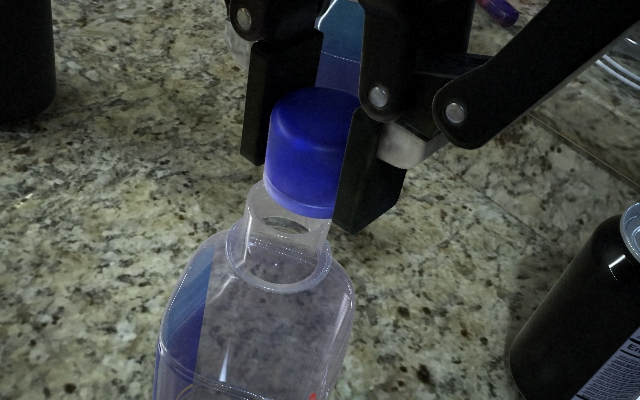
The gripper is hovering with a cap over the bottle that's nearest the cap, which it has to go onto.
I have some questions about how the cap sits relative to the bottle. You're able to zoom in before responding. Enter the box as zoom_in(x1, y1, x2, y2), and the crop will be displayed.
zoom_in(220, 80, 420, 280)
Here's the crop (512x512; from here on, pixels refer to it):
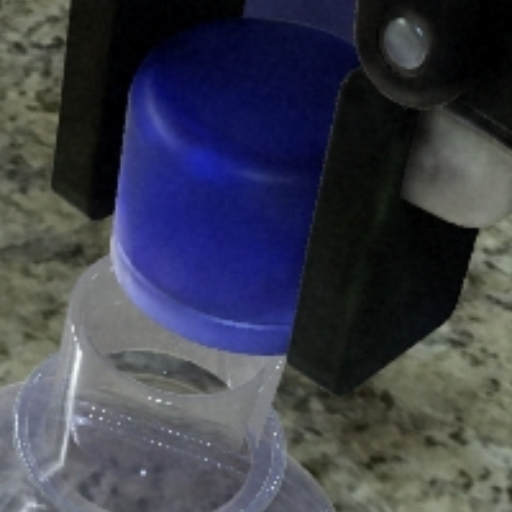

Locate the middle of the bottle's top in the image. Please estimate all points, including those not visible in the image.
(180, 322)

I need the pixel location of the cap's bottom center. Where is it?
(248, 260)

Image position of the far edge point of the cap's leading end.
(270, 177)

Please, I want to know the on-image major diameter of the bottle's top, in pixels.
227

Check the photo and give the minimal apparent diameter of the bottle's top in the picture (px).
158

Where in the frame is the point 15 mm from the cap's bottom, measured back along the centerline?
(266, 153)

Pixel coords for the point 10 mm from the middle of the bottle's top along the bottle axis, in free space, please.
(197, 258)

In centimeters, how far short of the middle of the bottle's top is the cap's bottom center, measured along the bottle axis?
0.77 cm

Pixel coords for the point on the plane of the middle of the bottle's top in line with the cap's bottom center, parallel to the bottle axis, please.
(234, 308)

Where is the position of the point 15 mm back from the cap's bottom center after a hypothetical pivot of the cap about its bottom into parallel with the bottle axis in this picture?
(278, 158)

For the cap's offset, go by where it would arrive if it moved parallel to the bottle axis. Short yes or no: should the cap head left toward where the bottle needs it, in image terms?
Yes

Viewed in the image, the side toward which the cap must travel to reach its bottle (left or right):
Left

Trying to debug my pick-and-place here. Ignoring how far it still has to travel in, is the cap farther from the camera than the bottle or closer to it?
Farther

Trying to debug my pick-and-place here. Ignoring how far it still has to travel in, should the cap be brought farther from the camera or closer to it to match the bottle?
Closer

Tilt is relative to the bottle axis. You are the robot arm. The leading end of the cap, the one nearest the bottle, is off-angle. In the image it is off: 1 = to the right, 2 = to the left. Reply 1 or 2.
1

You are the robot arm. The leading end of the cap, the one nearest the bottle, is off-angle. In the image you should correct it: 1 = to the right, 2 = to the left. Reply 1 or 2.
2
